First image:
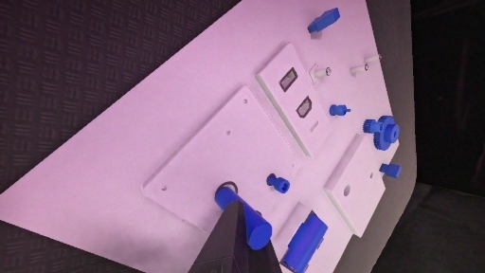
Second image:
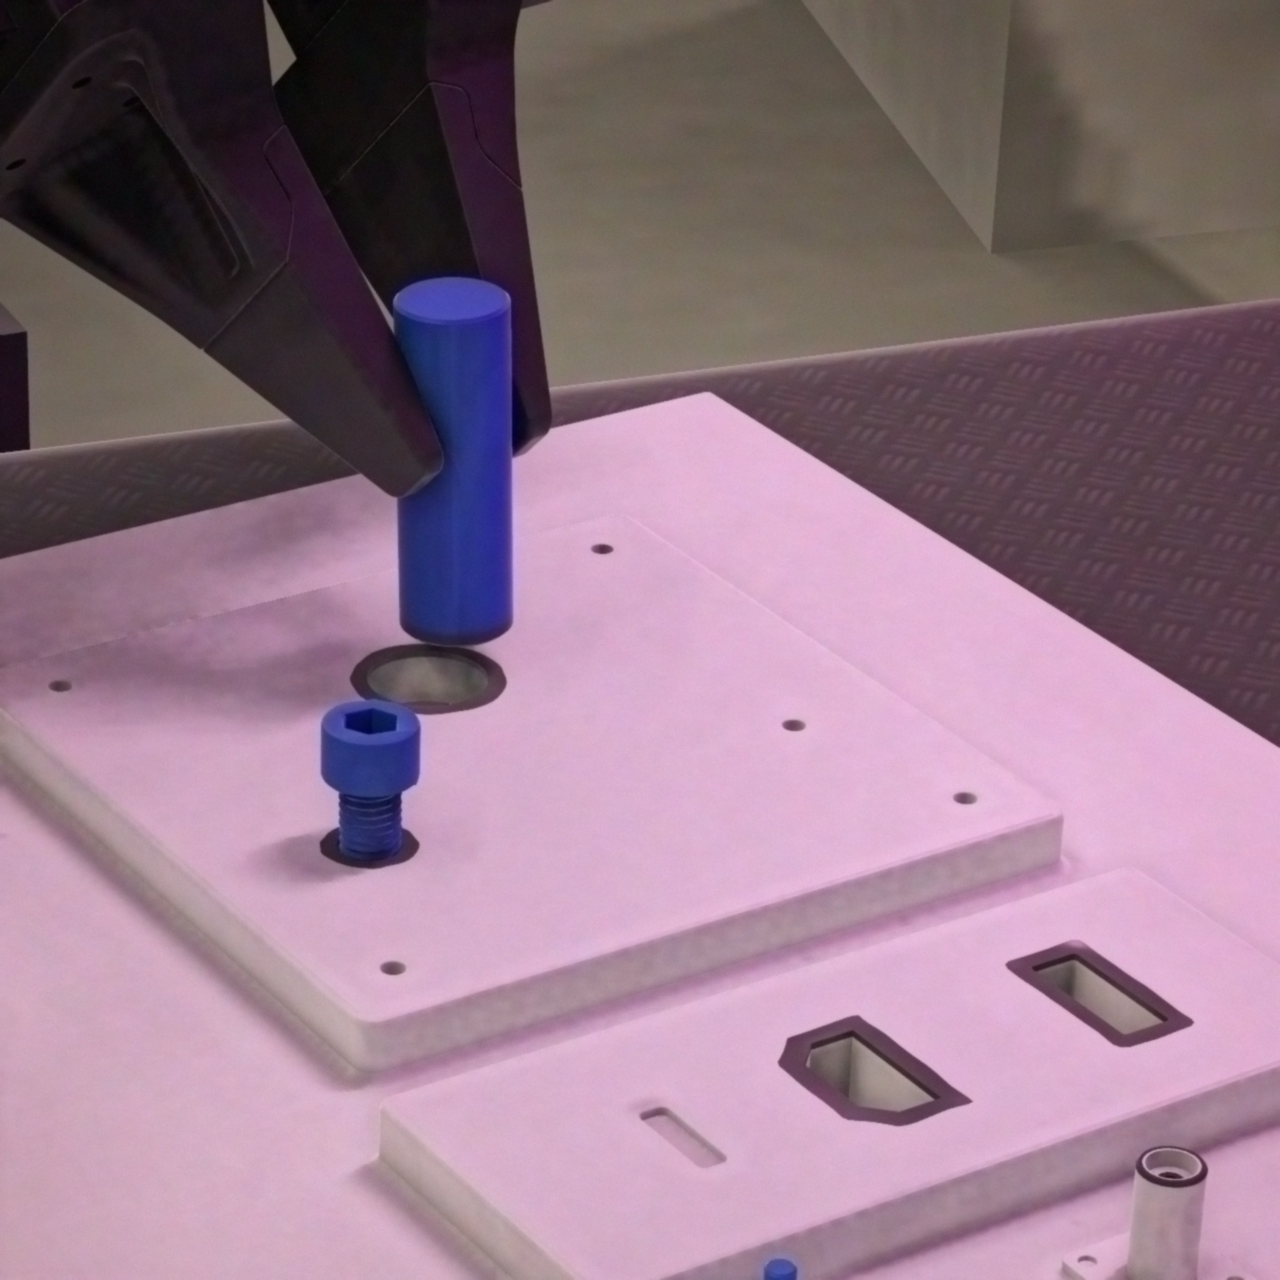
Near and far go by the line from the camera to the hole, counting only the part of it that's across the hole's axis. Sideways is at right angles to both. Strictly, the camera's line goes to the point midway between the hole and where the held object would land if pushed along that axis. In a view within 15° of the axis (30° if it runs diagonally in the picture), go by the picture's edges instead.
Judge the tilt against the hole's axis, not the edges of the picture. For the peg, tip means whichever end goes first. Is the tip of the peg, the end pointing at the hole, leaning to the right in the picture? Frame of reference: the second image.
Yes
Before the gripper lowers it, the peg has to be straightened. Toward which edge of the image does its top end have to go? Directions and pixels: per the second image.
Right
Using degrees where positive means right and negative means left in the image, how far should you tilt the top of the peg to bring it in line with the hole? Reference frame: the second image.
2°
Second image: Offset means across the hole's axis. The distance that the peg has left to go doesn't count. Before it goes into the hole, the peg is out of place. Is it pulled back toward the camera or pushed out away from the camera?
Pushed out
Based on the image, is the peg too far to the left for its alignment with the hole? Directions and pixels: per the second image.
No
